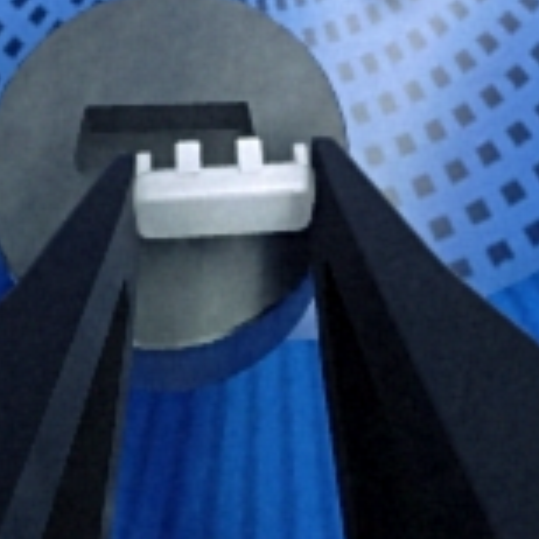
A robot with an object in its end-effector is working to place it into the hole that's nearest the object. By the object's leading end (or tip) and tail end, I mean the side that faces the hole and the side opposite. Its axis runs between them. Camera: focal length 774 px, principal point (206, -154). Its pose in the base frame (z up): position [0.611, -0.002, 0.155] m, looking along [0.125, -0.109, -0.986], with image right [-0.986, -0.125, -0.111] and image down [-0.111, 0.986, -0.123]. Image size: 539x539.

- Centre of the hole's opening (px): (166, 136)
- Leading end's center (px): (223, 213)
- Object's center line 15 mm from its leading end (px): (223, 166)
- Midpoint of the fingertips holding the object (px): (224, 181)
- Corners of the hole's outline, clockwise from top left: (79, 106), (253, 101), (258, 168), (73, 173)
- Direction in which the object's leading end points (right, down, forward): [0.01, 0.73, 0.68]
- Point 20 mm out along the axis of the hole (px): (159, 70)
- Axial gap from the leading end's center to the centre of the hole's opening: 2.7 mm
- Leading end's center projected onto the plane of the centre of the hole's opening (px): (222, 221)
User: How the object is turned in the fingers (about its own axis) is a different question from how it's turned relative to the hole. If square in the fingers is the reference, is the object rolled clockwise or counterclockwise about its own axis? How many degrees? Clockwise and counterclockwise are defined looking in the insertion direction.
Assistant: Counterclockwise, 4 degrees
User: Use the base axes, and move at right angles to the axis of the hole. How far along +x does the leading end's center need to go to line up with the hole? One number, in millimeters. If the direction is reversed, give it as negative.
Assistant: 10.7
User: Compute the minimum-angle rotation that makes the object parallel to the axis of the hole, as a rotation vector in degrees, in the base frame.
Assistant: [-1, 0, 0]
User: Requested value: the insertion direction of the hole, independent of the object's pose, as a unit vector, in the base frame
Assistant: [0.00, 0.63, -0.77]
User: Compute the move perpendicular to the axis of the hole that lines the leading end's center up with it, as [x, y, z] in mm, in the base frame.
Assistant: [10.7, -8.6, -7.1]
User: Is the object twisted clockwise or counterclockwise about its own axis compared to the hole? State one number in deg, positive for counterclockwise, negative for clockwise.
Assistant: 1
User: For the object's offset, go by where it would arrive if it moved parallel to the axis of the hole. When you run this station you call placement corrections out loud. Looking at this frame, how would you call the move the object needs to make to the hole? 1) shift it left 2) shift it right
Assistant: 1
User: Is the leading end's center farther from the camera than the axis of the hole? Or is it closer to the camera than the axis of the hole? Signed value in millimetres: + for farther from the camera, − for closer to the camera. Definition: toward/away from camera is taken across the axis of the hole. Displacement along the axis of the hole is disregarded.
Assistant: -13.3
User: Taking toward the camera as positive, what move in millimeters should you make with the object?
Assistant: -13.3 mm
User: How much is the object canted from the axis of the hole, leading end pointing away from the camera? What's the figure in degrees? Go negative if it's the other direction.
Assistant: -1
